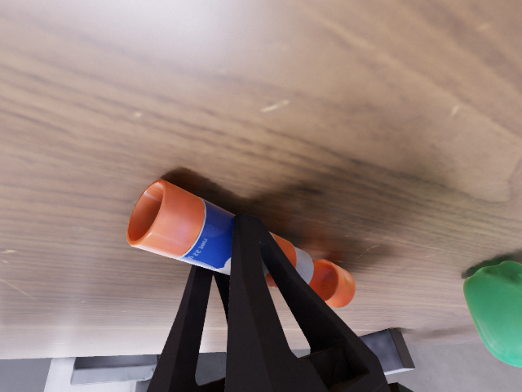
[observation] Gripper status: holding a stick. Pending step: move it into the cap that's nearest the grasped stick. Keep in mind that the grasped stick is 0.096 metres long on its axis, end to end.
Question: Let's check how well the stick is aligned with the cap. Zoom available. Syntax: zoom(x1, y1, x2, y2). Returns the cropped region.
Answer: zoom(170, 140, 410, 380)
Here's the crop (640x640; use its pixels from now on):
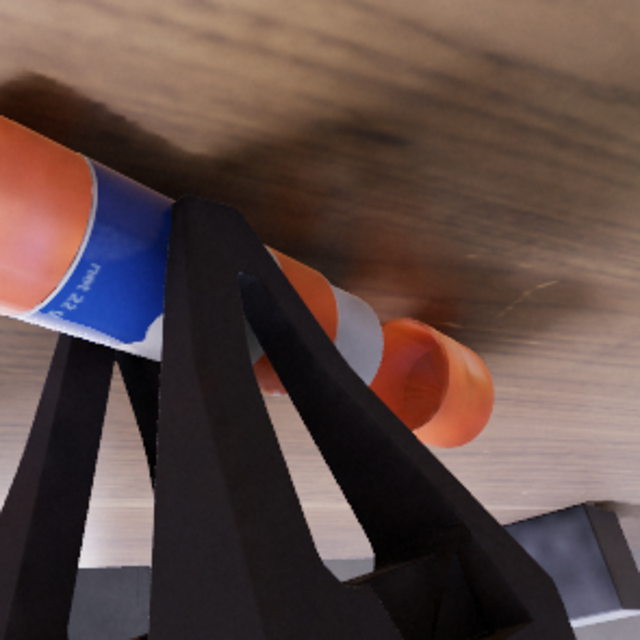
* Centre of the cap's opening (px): (397, 374)
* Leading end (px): (336, 348)
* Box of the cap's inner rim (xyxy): [353, 321, 445, 429]
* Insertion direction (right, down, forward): [0.65, 0.41, 0.64]
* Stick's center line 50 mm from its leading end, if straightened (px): (176, 281)
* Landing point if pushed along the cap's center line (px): (391, 371)

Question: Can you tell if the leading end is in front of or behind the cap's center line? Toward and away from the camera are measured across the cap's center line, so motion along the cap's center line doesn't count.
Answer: Behind
